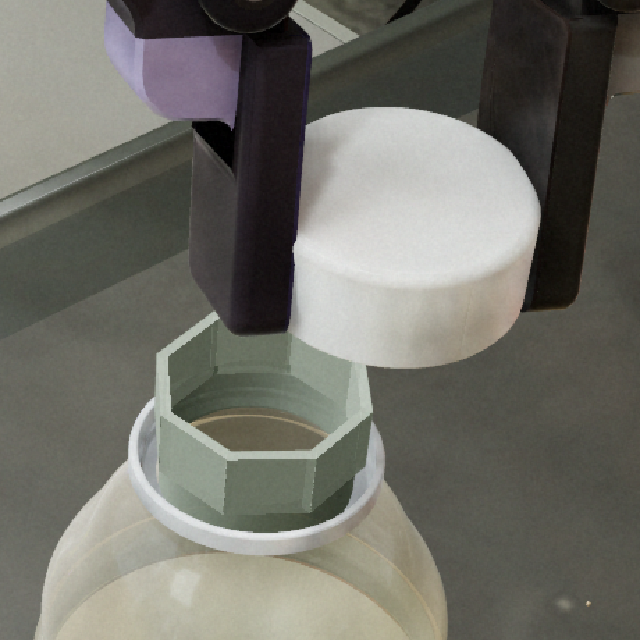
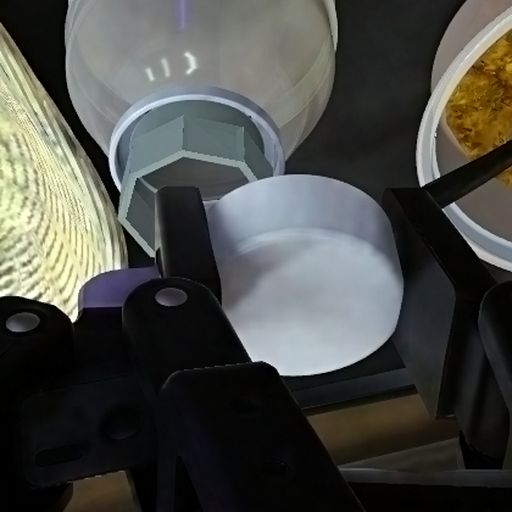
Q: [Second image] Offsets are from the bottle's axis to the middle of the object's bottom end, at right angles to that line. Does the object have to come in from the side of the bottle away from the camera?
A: No
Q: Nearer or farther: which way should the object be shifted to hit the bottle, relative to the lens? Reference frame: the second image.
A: Farther
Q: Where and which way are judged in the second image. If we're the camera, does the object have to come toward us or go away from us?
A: away from us
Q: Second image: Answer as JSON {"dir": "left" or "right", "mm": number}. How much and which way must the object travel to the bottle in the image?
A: {"dir": "left", "mm": 16}
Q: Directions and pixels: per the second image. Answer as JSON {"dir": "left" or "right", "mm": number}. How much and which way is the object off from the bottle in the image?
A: {"dir": "right", "mm": 16}
